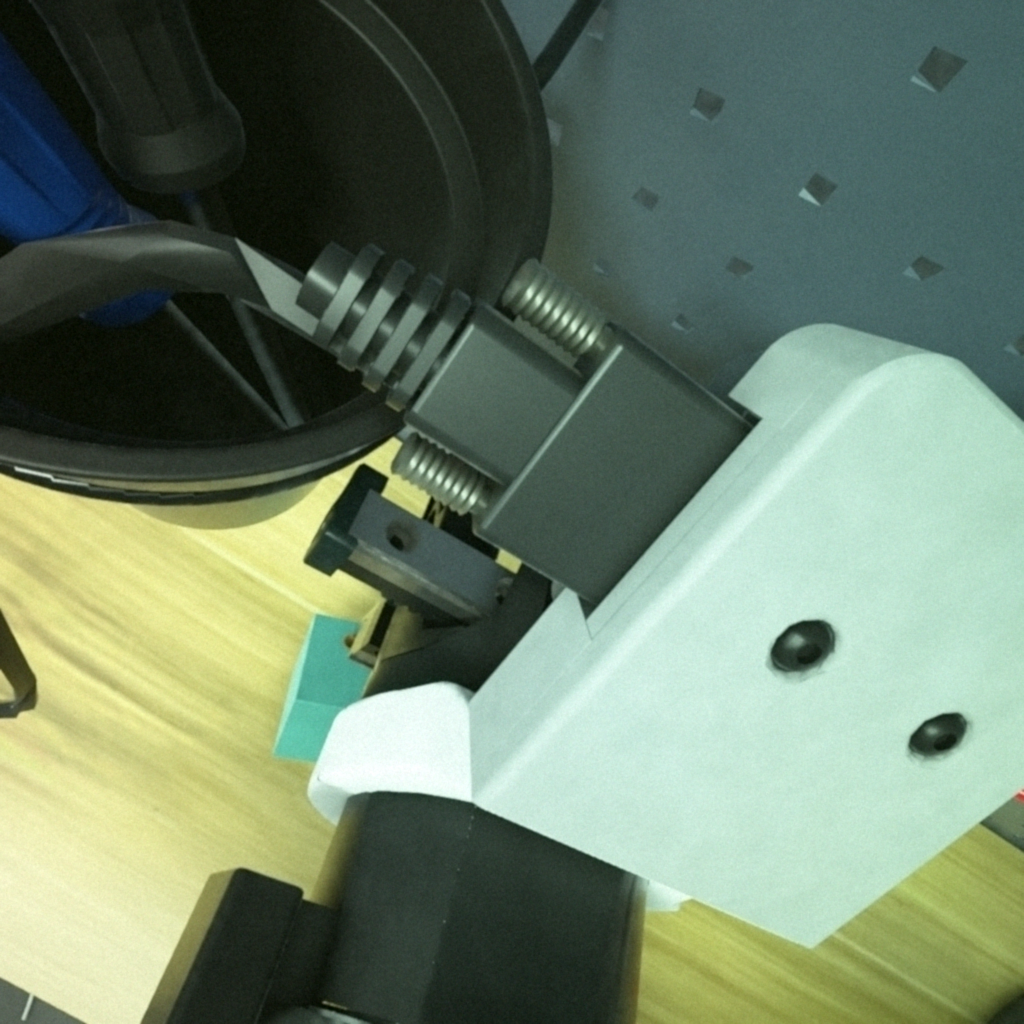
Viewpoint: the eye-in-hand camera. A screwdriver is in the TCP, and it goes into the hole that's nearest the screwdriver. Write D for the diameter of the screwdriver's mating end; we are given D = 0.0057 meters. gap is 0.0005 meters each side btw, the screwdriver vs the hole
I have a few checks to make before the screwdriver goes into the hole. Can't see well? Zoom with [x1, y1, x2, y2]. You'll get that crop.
[290, 580, 390, 680]
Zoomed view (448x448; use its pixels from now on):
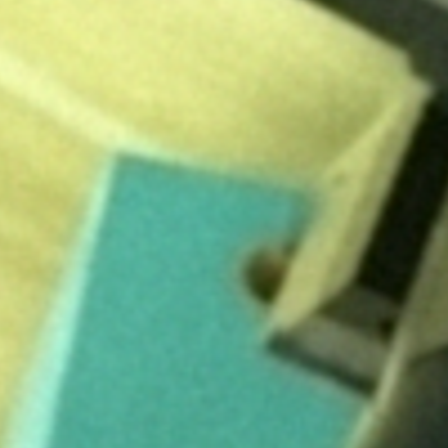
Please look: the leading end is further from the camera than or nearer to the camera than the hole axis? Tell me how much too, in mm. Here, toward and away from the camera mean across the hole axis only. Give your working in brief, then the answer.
Leading end at [287, 248], hole at [279, 277]
Gap along the axis ≈ 4.0 mm
Pushed straight in, it lands at [277, 271]
Its miss has a component of 4.6 px further from the camera
Scale that way ≈ 9.23 px/mm
Offset = 4.6 / 9.23 = 0.5 mm
So: 0.5 mm further
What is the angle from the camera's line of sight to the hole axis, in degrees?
34
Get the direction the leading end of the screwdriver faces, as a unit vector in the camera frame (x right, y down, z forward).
[-0.58, 0.51, 0.64]
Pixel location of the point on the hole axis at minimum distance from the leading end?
[289, 254]
